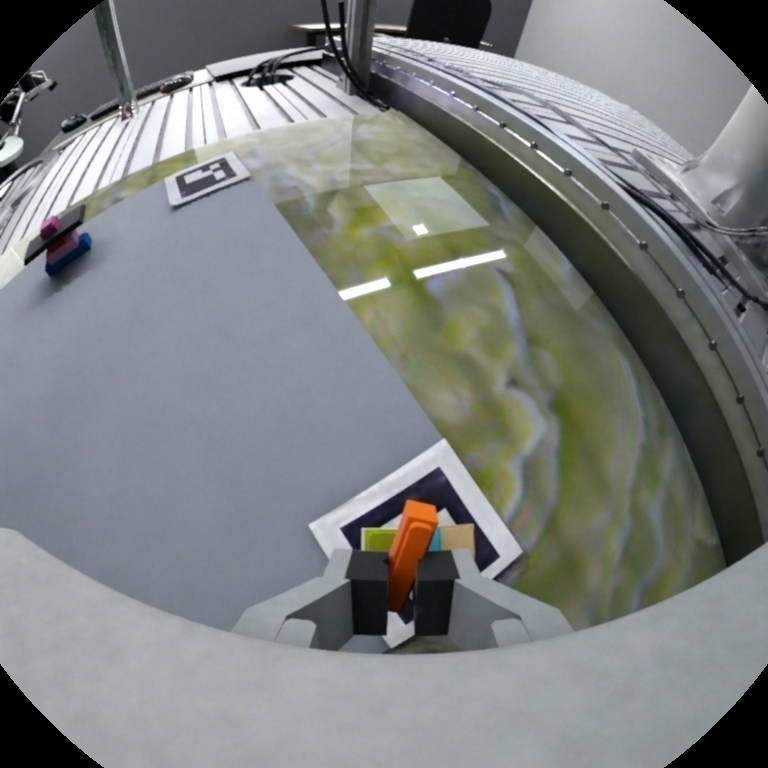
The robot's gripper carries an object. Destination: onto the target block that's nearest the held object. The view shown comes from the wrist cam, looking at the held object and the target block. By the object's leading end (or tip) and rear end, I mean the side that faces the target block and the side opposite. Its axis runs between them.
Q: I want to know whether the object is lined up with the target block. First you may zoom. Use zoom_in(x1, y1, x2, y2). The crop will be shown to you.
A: zoom_in(340, 470, 520, 650)
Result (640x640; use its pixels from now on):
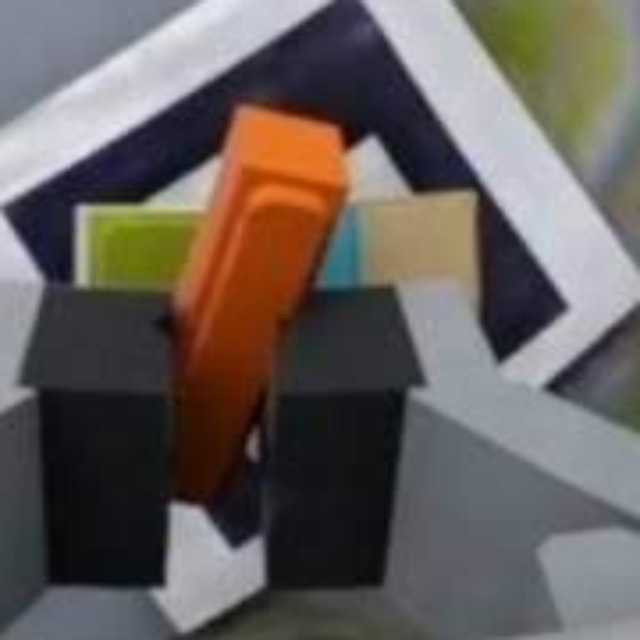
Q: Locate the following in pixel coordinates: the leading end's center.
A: [229, 284]
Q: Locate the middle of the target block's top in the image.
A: [175, 292]
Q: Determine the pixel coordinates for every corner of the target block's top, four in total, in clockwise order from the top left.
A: [100, 221], [248, 219], [250, 361], [101, 365]
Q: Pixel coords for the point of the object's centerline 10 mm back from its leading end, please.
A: [231, 357]
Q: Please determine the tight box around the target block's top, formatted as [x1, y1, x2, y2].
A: [100, 219, 250, 365]
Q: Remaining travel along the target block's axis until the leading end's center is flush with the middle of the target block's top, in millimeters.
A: Hard to tell from nearly end-on: about 13 to 25 mm. A side view would help.
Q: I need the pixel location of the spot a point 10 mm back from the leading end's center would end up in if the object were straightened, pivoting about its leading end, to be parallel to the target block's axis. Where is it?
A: [252, 295]
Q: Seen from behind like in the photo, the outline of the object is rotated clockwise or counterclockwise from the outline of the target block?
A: clockwise
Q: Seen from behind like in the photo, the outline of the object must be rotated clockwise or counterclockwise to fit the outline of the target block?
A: counterclockwise
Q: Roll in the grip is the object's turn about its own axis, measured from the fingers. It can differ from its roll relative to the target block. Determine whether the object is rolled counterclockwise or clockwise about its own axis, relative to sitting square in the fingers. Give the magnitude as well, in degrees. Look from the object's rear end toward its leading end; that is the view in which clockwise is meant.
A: clockwise, 15.1°
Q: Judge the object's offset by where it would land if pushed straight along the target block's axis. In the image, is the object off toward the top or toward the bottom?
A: Top
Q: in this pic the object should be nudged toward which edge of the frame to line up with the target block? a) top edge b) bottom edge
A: b
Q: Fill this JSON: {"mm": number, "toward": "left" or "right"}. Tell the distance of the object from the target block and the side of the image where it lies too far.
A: {"mm": 2.2, "toward": "right"}
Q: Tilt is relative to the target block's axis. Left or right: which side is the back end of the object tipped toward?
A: Left
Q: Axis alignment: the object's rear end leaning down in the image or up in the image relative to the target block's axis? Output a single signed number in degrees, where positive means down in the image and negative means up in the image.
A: 28.8
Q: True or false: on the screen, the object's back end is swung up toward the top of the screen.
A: False
